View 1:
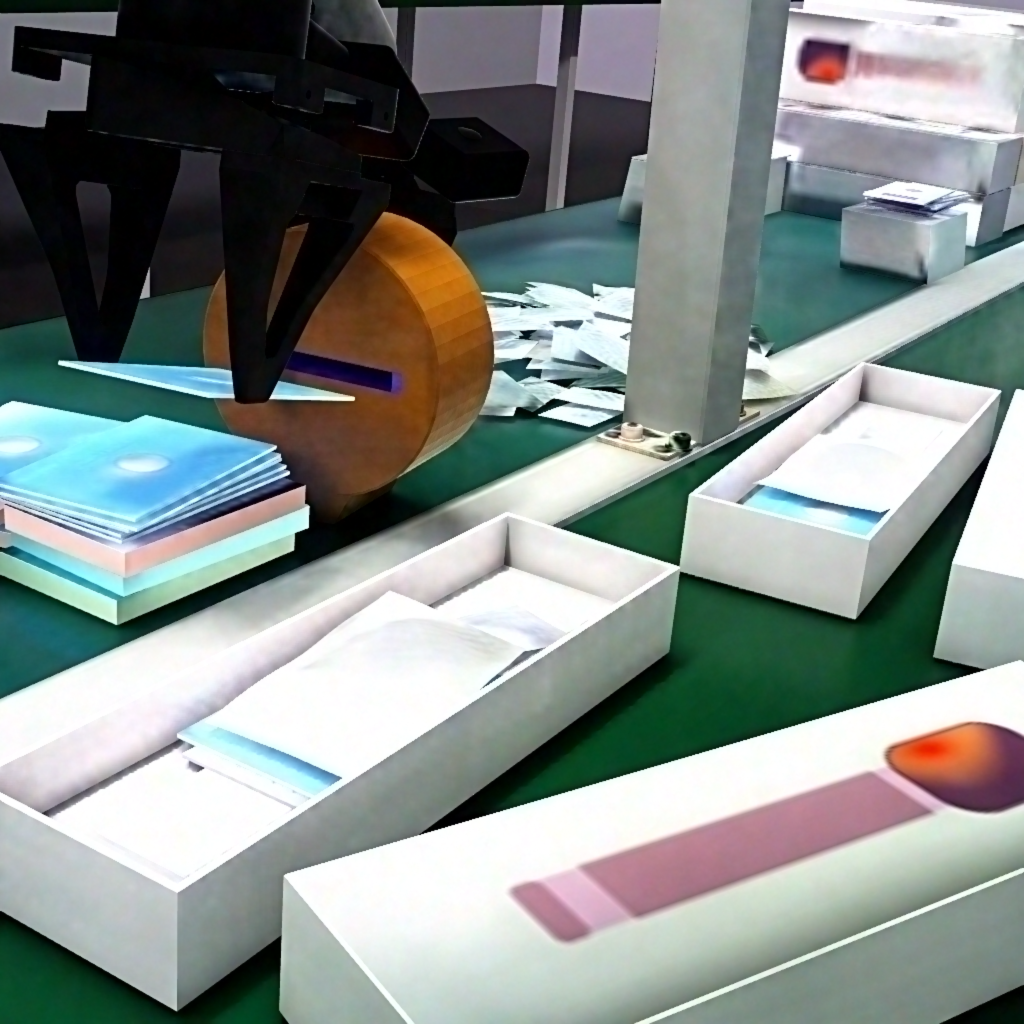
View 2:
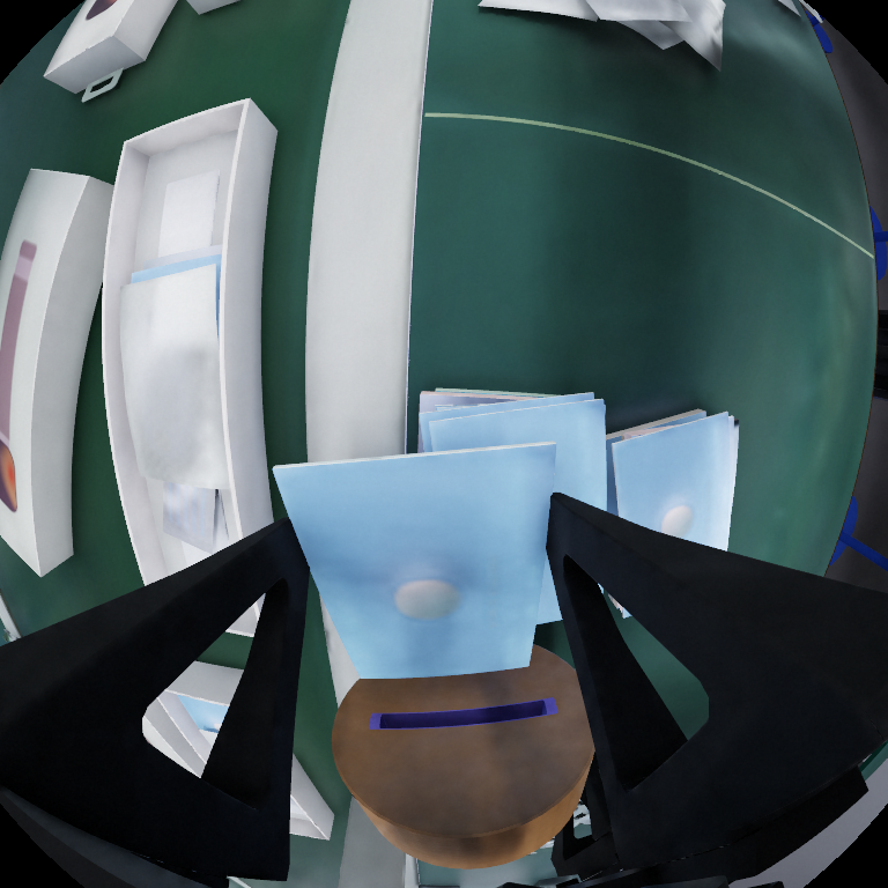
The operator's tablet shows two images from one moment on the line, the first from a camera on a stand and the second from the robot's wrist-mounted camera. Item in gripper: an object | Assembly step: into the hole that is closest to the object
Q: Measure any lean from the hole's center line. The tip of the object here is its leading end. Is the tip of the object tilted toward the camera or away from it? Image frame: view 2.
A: away
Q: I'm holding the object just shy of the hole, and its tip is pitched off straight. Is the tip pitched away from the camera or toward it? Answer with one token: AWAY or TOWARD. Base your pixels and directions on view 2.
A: AWAY
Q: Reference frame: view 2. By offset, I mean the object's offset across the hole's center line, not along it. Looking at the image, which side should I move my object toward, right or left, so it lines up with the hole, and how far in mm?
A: Right, 3.8 mm
